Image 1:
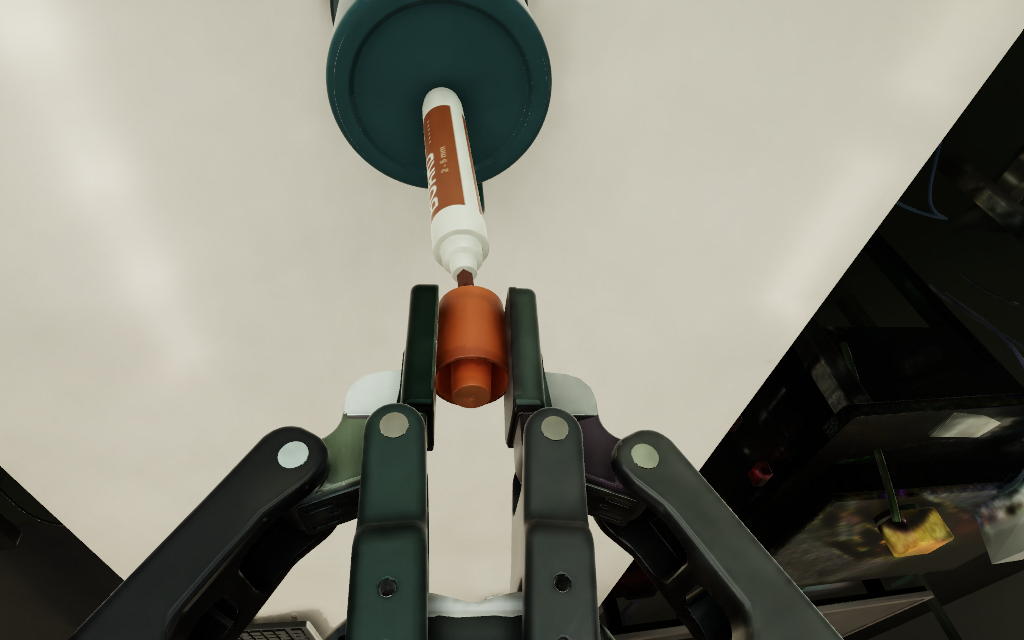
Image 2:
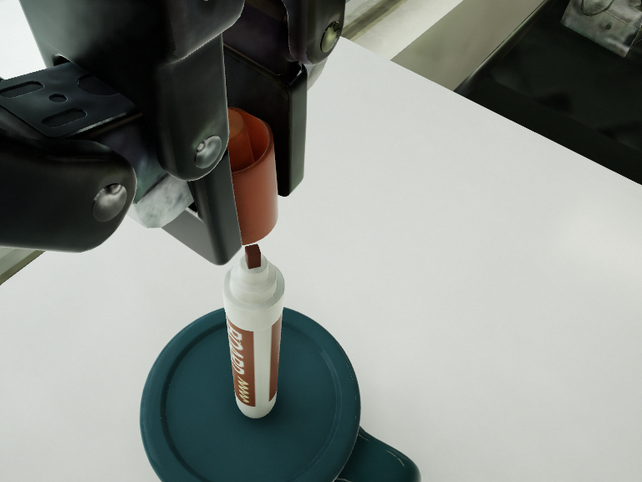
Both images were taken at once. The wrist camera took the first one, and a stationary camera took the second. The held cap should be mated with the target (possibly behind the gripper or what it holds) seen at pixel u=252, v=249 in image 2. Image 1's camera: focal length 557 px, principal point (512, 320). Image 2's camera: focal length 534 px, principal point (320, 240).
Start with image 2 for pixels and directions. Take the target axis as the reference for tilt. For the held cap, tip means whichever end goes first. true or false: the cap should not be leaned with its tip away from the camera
true
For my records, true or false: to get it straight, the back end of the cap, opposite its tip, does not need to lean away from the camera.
False
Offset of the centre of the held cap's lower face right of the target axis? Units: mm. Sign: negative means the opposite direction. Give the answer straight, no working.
-2.6
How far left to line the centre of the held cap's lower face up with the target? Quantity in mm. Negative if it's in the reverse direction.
-2.6
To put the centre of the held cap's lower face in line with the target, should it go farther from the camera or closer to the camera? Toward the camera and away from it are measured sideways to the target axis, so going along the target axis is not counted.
Closer
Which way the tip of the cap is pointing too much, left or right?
It points too much to the right.
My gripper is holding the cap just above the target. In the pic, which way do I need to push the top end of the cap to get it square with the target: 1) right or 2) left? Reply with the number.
1
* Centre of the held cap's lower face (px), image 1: (470, 309)
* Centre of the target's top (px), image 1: (466, 288)
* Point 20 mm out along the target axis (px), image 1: (473, 340)
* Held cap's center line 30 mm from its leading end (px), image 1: (471, 396)
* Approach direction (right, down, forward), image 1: [-0.15, -0.74, 0.66]
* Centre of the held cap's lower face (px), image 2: (241, 215)
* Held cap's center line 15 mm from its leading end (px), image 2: (232, 174)
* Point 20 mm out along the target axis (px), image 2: (251, 199)
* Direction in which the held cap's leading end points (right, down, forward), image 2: [0.01, 0.55, 0.84]
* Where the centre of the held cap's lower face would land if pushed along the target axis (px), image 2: (242, 243)
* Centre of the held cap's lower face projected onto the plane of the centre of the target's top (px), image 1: (466, 280)
